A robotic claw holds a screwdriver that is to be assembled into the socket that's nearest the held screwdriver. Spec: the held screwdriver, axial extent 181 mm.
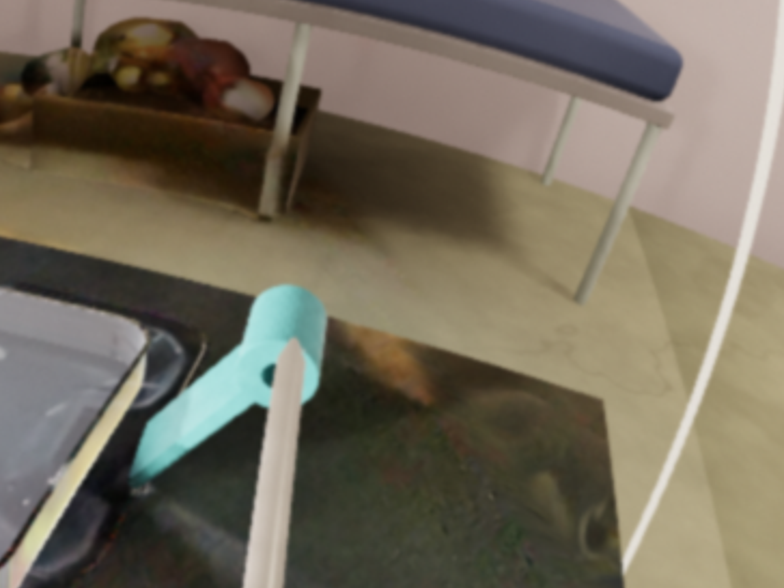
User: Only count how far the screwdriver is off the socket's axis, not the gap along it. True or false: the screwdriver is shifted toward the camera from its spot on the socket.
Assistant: True
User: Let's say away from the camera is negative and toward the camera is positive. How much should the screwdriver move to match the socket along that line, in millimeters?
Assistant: -10.1 mm
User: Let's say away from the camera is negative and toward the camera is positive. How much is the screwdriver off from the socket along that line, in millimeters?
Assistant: +10.1 mm
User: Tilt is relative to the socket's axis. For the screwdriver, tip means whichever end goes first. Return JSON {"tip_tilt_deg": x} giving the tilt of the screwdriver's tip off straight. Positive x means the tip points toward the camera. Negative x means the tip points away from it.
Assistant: {"tip_tilt_deg": -2}
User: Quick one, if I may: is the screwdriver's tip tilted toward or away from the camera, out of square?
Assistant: Away
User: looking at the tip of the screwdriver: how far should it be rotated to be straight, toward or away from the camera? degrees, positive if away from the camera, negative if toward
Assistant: -2°
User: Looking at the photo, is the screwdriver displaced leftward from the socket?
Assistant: No
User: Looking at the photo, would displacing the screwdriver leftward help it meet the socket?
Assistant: Yes
